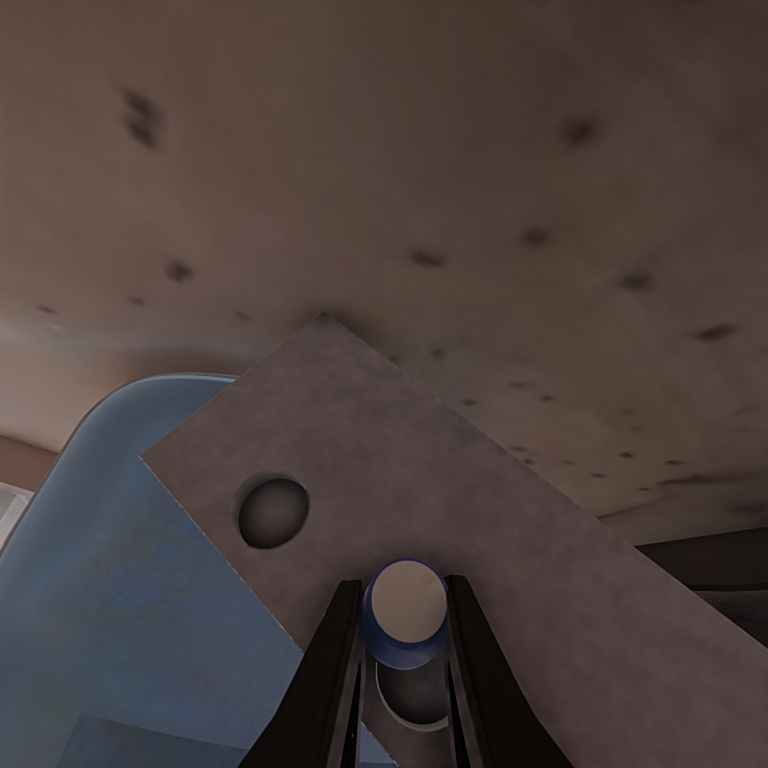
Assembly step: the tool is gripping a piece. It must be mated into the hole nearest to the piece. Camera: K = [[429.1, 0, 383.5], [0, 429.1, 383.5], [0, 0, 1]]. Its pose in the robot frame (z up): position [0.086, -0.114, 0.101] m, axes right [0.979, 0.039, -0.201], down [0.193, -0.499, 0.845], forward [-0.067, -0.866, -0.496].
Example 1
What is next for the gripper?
Swing the piece's tail end 4° to the left and 10° toward the bottom of the picture, pivoting on its leading end. Shift the piece 5 mm to the right and 11 mm toward the bottom of the picture. Then slide it straight in.
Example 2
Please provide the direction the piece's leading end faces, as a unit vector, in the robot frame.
[0.02, -0.98, 0.18]
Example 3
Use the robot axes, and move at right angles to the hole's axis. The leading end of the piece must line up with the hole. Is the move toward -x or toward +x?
+x
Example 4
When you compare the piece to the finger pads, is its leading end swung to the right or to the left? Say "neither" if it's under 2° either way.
left
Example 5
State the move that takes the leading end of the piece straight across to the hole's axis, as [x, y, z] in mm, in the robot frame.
[7.5, 0.4, 9.7]
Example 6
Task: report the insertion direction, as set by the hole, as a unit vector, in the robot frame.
[0.05, -1.00, 0.00]
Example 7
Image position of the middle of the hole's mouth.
[423, 671]
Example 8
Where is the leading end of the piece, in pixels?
[402, 617]
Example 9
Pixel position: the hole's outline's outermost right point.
[471, 671]
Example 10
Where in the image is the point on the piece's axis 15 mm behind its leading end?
[408, 600]
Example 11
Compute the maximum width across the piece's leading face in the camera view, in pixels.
98 px
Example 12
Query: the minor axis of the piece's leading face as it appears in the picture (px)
87 px
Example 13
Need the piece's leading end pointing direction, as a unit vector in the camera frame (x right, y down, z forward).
[-0.05, 0.65, 0.76]
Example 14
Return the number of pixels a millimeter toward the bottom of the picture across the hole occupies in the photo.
4.9
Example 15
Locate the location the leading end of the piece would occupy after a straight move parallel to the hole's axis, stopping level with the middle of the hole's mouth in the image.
[400, 620]
